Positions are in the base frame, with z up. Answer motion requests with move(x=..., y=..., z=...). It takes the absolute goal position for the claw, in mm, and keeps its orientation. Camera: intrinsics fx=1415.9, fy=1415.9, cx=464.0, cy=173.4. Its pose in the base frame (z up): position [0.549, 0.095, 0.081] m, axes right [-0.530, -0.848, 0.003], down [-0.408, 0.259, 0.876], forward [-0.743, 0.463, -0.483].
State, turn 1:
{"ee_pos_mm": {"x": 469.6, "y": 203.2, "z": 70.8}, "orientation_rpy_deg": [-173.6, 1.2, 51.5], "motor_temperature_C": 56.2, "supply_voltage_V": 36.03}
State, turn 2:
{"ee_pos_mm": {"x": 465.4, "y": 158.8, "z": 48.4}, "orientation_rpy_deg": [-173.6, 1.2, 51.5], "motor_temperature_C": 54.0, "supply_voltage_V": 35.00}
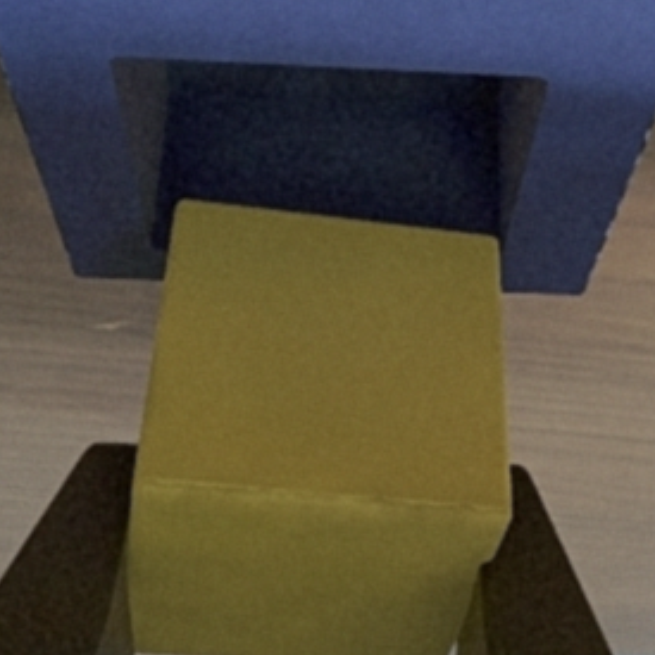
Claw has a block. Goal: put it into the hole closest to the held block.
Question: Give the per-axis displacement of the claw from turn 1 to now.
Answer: {"x": -4.2, "y": -44.4, "z": -22.4}

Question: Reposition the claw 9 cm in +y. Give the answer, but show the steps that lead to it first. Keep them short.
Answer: Now at {"x": 465.4, "y": 158.8, "z": 48.4}
Move by {"x": 0.0, "y": 90.0, "z": 0.0}
x: 465.4 + 0.0 = 465.4
y: 158.8 + 90.0 = 248.8
z: 48.4 + 0.0 = 48.4
So: move(x=465.4, y=248.8, z=48.4)
